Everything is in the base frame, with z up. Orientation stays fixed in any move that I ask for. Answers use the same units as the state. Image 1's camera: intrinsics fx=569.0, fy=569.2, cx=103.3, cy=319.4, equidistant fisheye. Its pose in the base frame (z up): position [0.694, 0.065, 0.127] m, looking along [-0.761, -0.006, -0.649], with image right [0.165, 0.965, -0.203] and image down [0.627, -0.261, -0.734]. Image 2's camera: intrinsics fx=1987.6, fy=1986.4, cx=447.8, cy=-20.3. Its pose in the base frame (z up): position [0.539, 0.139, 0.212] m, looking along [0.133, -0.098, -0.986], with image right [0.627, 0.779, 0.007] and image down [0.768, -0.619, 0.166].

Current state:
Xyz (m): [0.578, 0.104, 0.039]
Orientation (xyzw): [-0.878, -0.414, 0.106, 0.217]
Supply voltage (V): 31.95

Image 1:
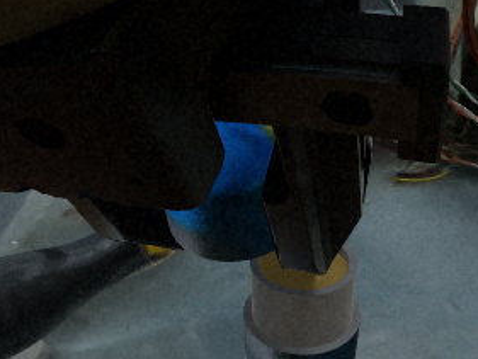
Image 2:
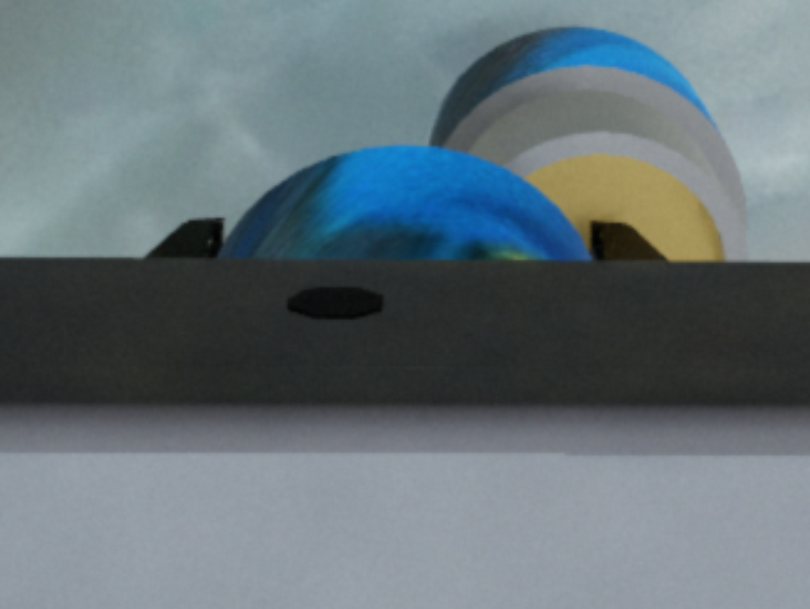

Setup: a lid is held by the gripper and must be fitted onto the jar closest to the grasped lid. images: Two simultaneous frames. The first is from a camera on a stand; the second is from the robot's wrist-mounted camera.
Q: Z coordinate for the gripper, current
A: 0.039 m

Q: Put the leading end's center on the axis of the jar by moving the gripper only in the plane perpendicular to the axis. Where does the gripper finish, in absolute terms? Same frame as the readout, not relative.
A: [0.589, 0.117, 0.039]

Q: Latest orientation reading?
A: [-0.878, -0.414, 0.106, 0.217]
